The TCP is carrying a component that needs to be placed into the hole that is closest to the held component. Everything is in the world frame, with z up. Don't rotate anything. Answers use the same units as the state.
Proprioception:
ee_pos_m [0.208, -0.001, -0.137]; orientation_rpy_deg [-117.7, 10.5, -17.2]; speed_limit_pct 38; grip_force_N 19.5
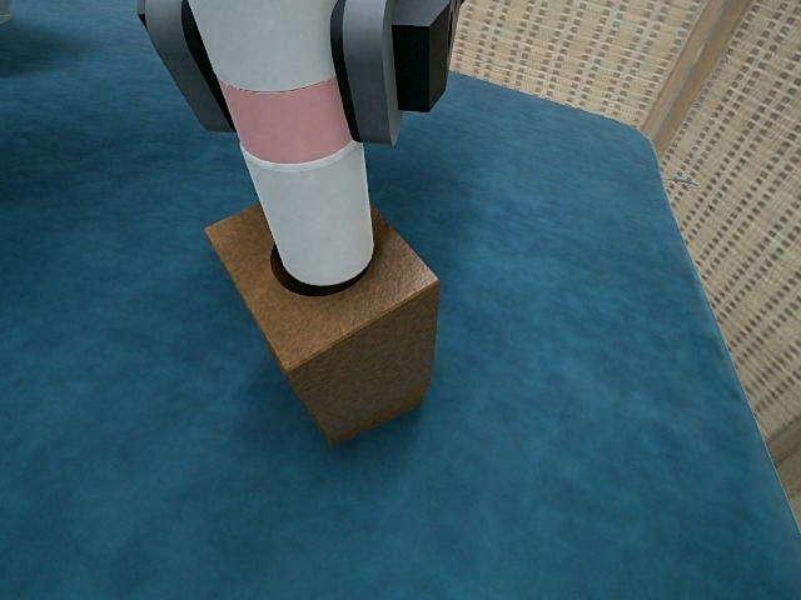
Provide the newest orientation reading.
[-117.7, 10.5, -17.2]
